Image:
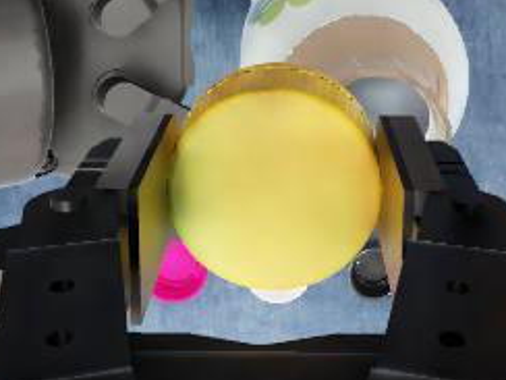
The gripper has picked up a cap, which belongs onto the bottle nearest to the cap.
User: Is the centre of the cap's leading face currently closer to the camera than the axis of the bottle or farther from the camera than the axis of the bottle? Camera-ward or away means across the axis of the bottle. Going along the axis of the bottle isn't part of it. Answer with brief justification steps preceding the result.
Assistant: Leading end at (277, 157), bottle at (376, 143)
Gap along the axis ≈ 15.2 mm
Pushed straight on, it lands at (275, 130)
Its miss has a component of 37.7 px closer to the camera
Scale that way ≈ 4.36 px/mm
Offset = 37.7 / 4.36 = 8.6 mm
Answer: closer
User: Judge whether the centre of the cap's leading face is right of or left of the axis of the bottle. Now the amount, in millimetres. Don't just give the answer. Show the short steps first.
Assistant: Leading end at (277, 157), bottle at (376, 143)
Gap along the axis ≈ 15.2 mm
Pushed straight on, it lands at (275, 130)
Its miss has a component of 95.7 px left
Scale that way ≈ 4.61 px/mm
Offset = 95.7 / 4.61 = 20.8 mm
Answer: 20.8 mm left
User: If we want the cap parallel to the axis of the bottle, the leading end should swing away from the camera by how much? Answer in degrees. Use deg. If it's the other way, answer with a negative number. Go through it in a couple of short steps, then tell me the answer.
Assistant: Leading end at (277, 157)
10 mm back along its center line: (275, 178)
If it were straight, that would be at (278, 178)
The difference has a component of 1.1 px closer to the camera
At about 5.07 px/mm, that's 1.1 / 5.07 = 0.2 mm
Its rear end leans asin(0.2 / 10) = 1° that way, so its leading end points farther from the camera
Answer: -1
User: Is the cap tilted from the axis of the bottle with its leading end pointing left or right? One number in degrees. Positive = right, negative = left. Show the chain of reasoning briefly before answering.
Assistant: Leading end at (277, 157)
10 mm back along its center line: (275, 178)
If it were straight, that would be at (278, 178)
The difference has a component of 3.1 px left
At about 5.41 px/mm, that's 3.1 / 5.41 = 0.6 mm
Its rear end leans asin(0.6 / 10) = 3° that way, so its leading end points right
Answer: 3
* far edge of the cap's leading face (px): (300, 247)
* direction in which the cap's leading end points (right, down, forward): [-0.01, -0.18, 0.98]
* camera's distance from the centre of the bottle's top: 18.0 cm
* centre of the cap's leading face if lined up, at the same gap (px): (388, 171)
